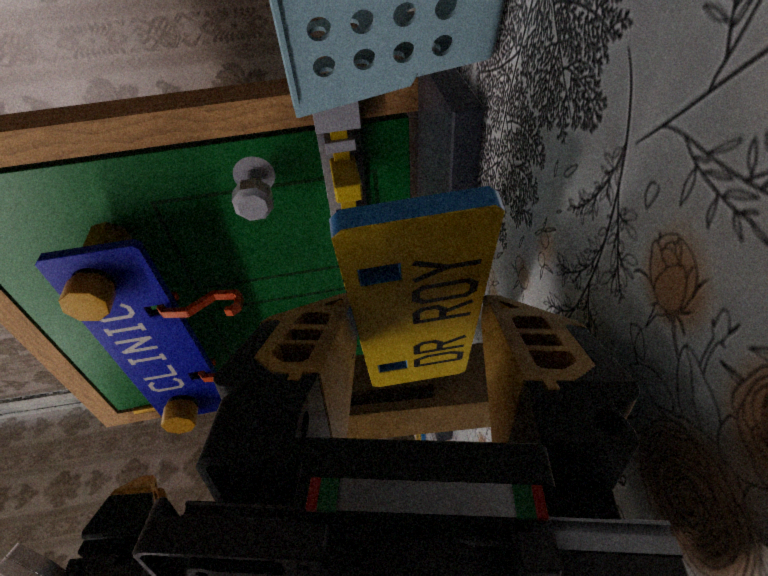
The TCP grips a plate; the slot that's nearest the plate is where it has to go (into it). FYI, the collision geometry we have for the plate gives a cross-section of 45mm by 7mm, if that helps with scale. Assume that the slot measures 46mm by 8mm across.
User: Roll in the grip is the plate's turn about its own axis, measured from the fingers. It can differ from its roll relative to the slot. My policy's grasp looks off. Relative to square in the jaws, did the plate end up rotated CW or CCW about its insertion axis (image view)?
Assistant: CCW
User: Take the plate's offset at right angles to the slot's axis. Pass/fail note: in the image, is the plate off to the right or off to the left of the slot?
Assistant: Off to the right
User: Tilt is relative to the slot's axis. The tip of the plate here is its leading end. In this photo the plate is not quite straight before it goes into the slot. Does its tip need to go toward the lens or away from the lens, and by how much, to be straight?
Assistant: Toward the lens, 12°
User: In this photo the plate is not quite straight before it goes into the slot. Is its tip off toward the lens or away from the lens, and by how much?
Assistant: Away from the lens, 12°
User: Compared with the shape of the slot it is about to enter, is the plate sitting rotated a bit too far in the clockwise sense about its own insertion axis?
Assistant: No
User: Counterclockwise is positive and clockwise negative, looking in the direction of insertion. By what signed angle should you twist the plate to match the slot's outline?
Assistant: -3°
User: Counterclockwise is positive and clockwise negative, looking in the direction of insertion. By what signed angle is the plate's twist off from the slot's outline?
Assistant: +3°
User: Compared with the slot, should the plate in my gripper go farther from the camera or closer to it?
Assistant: It should go farther from the camera.
